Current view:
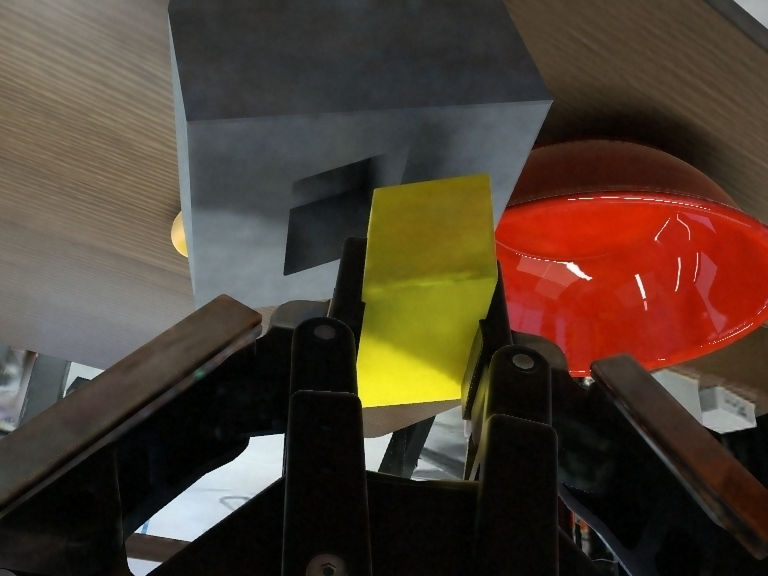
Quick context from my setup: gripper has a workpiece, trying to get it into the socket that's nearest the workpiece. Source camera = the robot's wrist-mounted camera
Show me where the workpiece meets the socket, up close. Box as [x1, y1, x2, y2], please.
[200, 40, 670, 510]
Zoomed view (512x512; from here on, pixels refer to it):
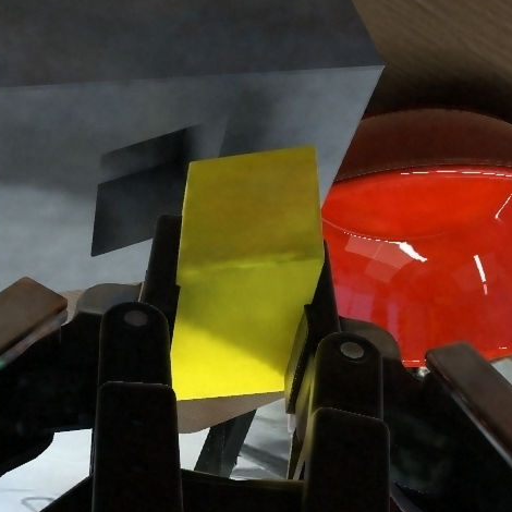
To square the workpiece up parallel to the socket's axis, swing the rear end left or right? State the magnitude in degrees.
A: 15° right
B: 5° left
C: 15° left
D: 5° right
A
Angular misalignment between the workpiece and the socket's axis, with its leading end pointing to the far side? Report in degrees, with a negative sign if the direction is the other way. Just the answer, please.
19
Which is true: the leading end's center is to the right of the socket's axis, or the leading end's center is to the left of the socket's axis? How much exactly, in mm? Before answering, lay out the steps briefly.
Leading end at [238, 220], socket at [154, 191]
Gap along the axis ≈ 14.8 mm
Pushed straight in, it lands at [221, 173]
Its miss has a component of 69.8 px right
Scale that way ≈ 4.1 px/mm
Offset = 69.8 / 4.1 = 17.0 mm
=> 17.0 mm right
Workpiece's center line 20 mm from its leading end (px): [234, 278]
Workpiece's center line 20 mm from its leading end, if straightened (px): [262, 291]
